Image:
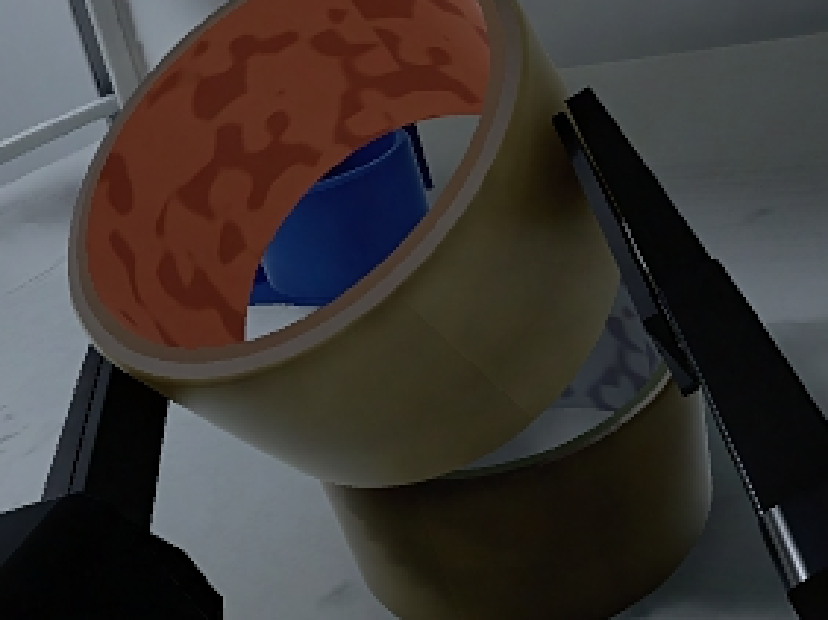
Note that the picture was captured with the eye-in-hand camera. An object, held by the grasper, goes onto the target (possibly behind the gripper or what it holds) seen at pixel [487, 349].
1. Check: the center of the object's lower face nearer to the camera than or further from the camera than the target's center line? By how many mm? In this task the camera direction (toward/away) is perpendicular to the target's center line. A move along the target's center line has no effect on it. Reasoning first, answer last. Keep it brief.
Bottom at (405, 270), target at (487, 349)
Gap along the axis ≈ 25.0 mm
Pushed straight on, it lands at (437, 374)
Its miss has a component of 9.8 px nearer to the camera
Scale that way ≈ 2.51 px/mm
Offset = 9.8 / 2.51 = 3.9 mm
Answer: 3.9 mm nearer

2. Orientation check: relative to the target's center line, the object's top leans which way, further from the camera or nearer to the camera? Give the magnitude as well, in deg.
28 degrees nearer

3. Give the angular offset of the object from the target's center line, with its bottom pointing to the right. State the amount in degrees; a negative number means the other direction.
+17
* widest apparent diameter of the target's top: 409 px
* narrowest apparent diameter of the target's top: 216 px
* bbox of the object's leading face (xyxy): [224, 94, 625, 488]
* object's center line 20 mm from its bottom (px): (352, 217)
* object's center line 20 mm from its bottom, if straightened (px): (376, 177)
